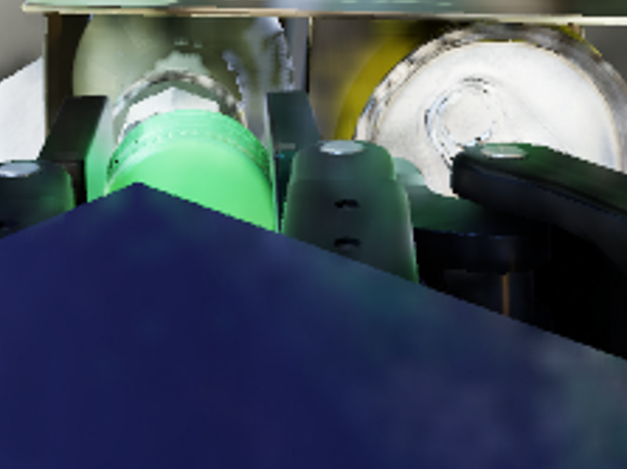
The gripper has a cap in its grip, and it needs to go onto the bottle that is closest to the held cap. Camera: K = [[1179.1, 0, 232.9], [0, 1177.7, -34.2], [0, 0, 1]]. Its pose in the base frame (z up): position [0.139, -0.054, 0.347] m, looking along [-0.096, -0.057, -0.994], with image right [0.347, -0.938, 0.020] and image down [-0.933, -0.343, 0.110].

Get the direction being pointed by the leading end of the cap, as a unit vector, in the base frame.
[0.00, 0.01, -1.00]

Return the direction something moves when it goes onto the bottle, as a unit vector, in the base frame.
[0.00, 0.00, -1.00]

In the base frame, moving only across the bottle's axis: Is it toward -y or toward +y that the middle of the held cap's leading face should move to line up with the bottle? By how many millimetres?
3 mm +y

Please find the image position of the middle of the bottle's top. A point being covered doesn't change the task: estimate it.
[173, 168]

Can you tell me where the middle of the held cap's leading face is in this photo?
[190, 190]

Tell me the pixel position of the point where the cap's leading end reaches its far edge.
[183, 273]

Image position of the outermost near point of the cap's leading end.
[197, 107]

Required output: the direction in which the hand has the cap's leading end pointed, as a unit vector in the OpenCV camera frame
[-0.03, -0.11, 0.99]

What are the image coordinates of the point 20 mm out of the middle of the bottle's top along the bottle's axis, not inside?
[169, 207]

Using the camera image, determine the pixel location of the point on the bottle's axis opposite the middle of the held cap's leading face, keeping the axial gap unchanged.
[170, 192]

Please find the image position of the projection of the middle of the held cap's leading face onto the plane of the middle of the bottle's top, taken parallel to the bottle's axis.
[192, 167]
